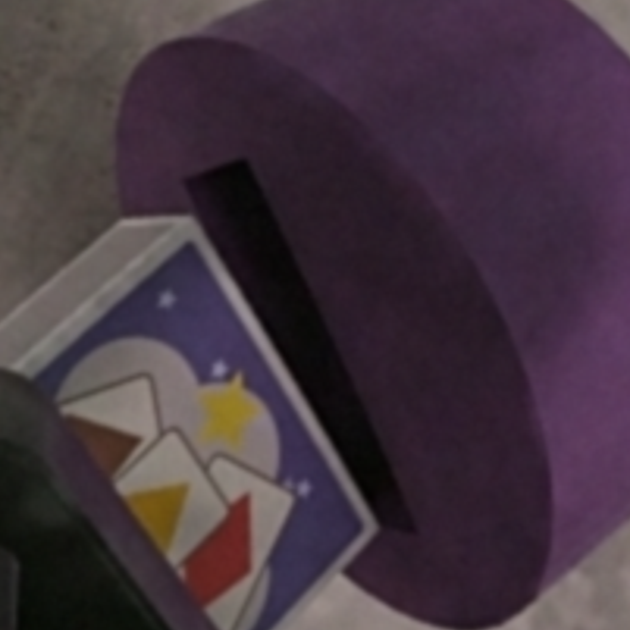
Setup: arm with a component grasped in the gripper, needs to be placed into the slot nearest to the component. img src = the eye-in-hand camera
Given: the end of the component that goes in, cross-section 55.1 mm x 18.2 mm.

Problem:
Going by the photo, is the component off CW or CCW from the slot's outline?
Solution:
It's off 9° CW.
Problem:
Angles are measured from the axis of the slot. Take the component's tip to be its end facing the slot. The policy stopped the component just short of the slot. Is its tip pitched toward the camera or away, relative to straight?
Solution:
Its tip is pitched away from the camera.
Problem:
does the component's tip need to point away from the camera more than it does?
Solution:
no
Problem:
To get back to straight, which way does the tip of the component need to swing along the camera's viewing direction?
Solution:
Toward the camera
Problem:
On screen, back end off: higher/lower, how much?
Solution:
Lower, 11°
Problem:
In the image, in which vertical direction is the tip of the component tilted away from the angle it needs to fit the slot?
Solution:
Up
